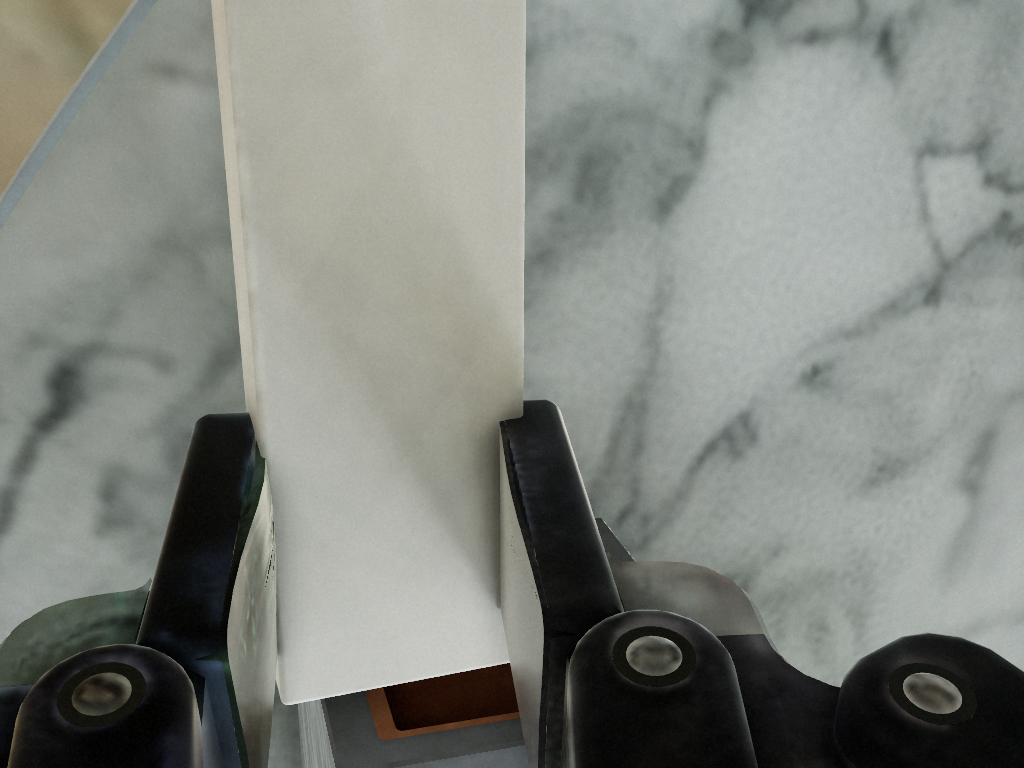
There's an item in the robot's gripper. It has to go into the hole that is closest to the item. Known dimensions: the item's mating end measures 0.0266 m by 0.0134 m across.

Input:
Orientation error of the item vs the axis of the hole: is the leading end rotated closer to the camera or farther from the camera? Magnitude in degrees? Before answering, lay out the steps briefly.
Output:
Leading end at [392, 652]
50 mm back along its center line: [374, 213]
If it were straight, that would be at [380, 211]
The difference has a component of 1.7 px closer to the camera
At about 2.18 px/mm, that's 1.7 / 2.18 = 0.8 mm
Its back end leans asin(0.8 / 50) = 1° that way, so its leading end points farther from the camera
So: 1° farther

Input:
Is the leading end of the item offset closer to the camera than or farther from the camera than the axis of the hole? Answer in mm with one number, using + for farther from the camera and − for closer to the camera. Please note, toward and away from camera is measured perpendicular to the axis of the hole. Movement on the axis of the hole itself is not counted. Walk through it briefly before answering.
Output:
Leading end at [392, 652], hole at [490, 682]
Gap along the axis ≈ 14.8 mm
Pushed straight in, it lands at [395, 761]
Its miss has a component of 76.1 px closer to the camera
Scale that way ≈ 4.96 px/mm
Offset = 76.1 / 4.96 = 15.3 mm
So: -15.3

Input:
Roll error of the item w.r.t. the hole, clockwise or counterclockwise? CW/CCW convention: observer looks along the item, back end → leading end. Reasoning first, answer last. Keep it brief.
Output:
Across its leading end, its midline runs from [273, 674] to [505, 631]
Matched to the hole, that would run from [272, 671] to [506, 634]
So it's rolled about 3° counterclockwise
So: Counterclockwise

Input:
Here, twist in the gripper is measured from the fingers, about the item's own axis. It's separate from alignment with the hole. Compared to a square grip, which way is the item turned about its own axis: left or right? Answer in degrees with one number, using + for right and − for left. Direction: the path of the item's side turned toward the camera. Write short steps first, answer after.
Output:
Across its leading end, its midline runs from [273, 674] to [505, 631]
Square in the fingers, that would run from [272, 659] to [510, 644]
So it's rolled about 12° right
So: 12

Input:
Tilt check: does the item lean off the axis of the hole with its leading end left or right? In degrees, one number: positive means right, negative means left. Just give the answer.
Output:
1

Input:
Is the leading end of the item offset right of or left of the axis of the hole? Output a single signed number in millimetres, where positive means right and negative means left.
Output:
-11.7

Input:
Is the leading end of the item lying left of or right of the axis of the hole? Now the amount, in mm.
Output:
11.7 mm left

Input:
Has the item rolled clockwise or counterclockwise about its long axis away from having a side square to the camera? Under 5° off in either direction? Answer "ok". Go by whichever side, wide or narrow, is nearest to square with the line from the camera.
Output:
Counterclockwise

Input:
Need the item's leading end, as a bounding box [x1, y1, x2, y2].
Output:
[265, 602, 523, 709]

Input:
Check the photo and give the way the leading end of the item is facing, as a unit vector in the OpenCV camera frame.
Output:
[0.00, 0.93, 0.36]
